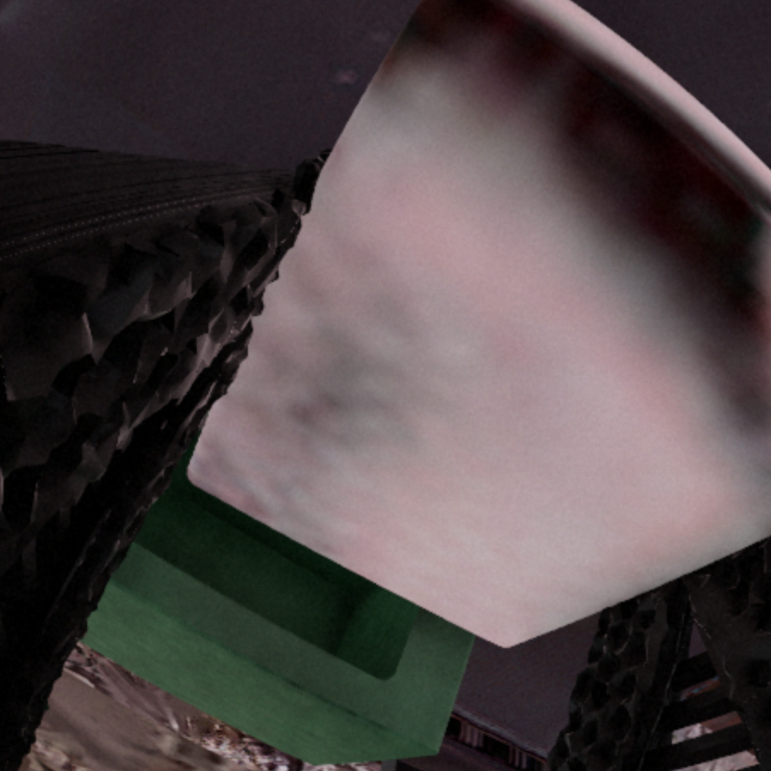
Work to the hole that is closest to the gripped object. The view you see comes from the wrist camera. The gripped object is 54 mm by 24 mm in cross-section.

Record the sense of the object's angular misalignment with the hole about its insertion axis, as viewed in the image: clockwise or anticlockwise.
anticlockwise
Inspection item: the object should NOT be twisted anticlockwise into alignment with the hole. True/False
True
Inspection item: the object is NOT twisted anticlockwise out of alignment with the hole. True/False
False
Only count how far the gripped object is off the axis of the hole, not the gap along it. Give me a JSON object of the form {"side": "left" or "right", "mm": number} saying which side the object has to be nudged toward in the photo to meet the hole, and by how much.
{"side": "left", "mm": 15}
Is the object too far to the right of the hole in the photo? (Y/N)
Y
